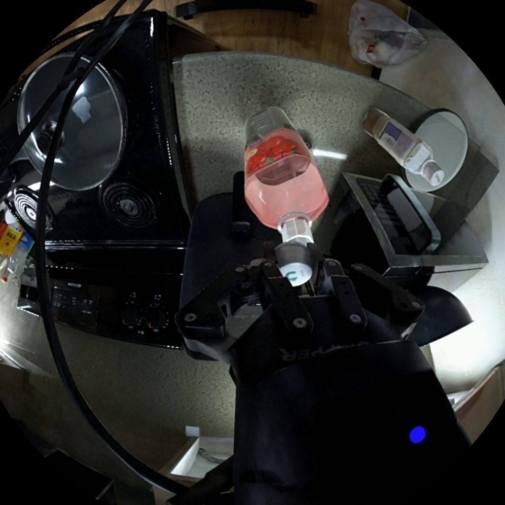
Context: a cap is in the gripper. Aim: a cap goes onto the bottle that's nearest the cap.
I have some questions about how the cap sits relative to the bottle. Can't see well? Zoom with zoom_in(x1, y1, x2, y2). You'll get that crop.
zoom_in(240, 200, 340, 300)
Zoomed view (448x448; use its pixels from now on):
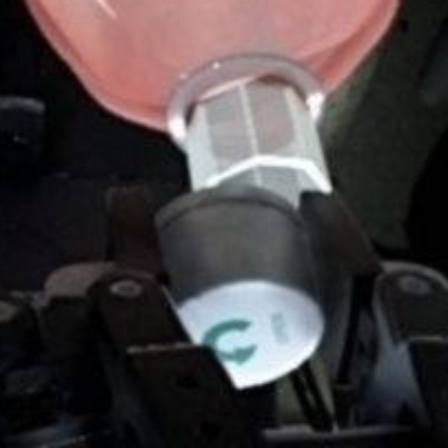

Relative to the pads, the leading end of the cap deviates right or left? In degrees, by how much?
0°

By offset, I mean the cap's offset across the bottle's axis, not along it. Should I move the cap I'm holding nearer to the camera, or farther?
I should move it nearer.

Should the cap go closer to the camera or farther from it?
Closer

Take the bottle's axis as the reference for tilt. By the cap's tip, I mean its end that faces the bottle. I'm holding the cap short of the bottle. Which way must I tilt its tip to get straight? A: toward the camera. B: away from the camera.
A

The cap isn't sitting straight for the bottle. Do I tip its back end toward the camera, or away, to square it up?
Away

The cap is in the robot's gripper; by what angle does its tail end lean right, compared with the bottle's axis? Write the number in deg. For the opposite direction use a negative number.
1
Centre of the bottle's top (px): [263, 200]
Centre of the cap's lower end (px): [224, 243]
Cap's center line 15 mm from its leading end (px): [235, 303]
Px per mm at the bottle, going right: 5.2
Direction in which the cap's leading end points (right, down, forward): [0.00, -0.71, 0.71]
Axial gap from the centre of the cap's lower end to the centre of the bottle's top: 5.9 mm
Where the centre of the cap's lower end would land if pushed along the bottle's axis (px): [220, 218]
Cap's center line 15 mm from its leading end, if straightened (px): [235, 311]
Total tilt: 10°
